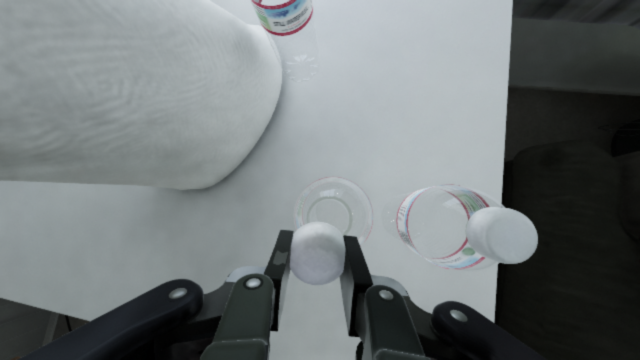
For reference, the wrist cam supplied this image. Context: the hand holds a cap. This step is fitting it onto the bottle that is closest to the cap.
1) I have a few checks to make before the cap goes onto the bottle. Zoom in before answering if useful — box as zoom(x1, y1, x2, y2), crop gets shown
zoom(240, 160, 410, 330)
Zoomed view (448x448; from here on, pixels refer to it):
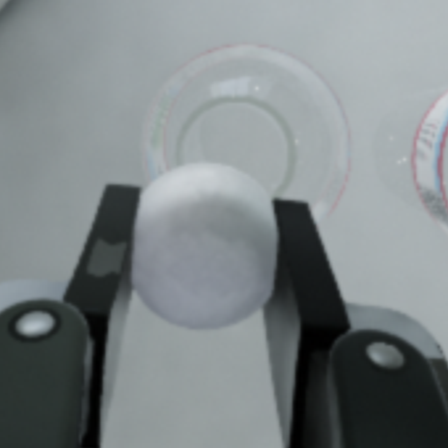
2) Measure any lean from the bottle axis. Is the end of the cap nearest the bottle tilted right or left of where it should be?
left
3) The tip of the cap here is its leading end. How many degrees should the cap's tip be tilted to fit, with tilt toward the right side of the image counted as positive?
6°
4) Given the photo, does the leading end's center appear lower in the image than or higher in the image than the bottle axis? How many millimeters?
lower, 13.5 mm
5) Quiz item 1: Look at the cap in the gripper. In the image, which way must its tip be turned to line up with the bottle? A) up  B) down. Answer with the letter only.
B
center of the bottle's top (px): (232, 157)
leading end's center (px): (204, 230)
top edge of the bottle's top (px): (232, 103)
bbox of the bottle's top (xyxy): [179, 103, 286, 212]
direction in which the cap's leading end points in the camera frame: [-0.01, -0.19, 0.98]
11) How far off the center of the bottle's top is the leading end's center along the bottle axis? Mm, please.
Unclear from nearly end-on: probably 4 to 17 mm. A side view would help.
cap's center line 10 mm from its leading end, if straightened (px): (197, 241)
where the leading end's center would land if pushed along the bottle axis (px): (209, 223)
